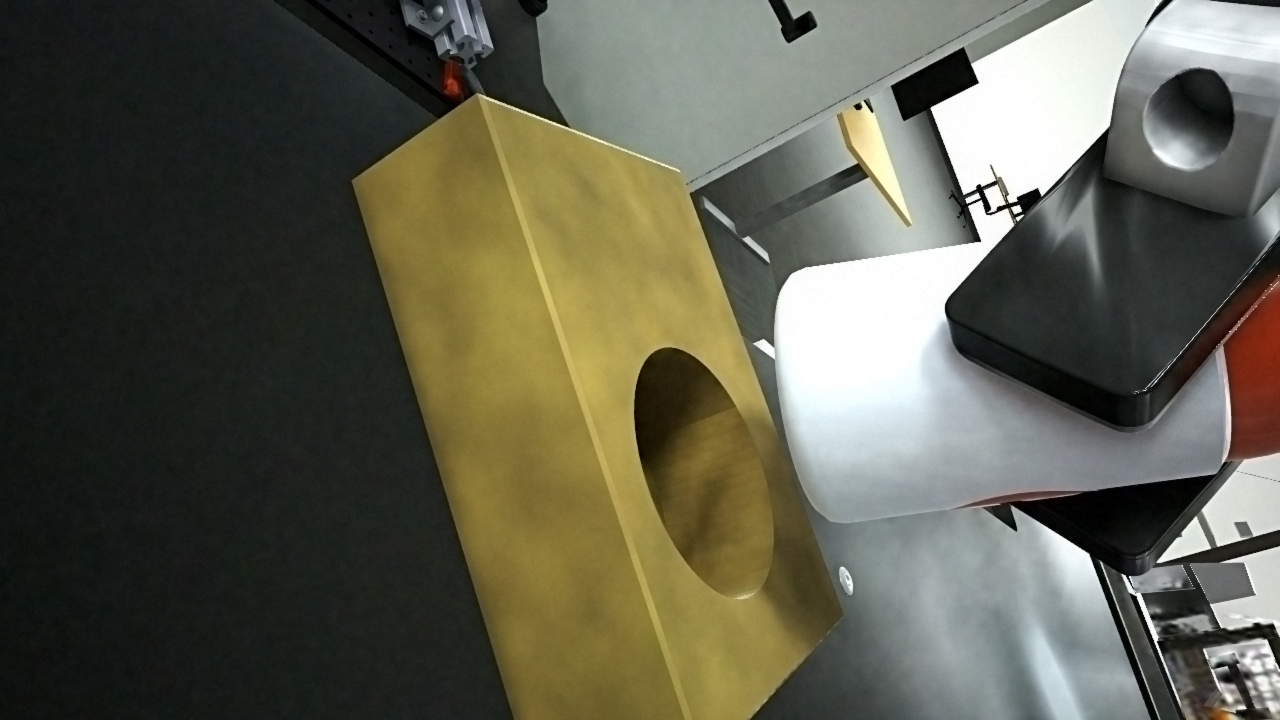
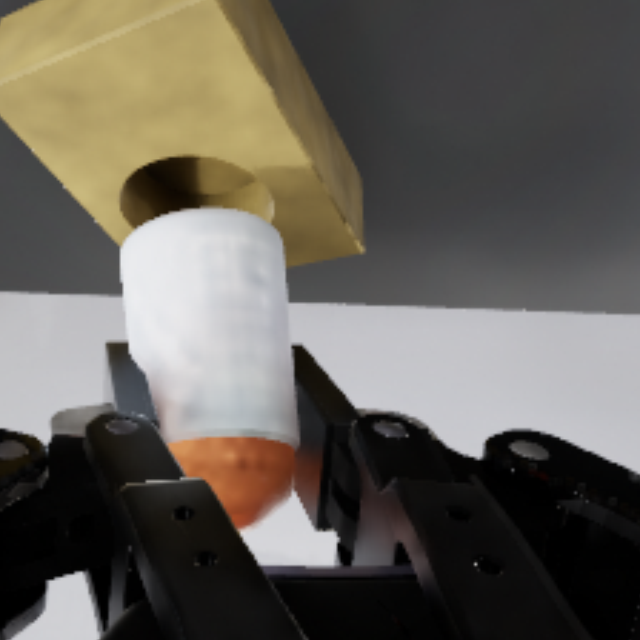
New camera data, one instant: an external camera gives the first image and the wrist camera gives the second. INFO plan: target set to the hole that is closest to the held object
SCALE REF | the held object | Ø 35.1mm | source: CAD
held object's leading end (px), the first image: x=807, y=396
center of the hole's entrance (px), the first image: x=710, y=467
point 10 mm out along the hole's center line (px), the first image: x=772, y=446
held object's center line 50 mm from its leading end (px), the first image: x=1236, y=335
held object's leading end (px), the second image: x=199, y=243
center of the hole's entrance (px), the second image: x=194, y=208
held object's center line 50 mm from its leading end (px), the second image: x=220, y=475
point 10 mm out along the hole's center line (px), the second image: x=190, y=241
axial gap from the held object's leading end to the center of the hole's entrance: 15.4 mm
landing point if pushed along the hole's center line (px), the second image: x=204, y=190
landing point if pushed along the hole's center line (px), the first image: x=713, y=431

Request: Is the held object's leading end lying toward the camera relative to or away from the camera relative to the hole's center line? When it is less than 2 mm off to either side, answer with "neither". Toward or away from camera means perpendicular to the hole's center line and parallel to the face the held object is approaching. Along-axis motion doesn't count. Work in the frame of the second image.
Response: toward

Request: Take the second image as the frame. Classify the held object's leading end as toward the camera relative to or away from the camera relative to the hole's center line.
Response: toward

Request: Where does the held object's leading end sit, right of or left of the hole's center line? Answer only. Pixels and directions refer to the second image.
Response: right

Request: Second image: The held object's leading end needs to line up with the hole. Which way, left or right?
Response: left

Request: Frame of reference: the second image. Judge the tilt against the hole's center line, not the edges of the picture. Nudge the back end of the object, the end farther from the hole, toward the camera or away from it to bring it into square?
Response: Toward the camera
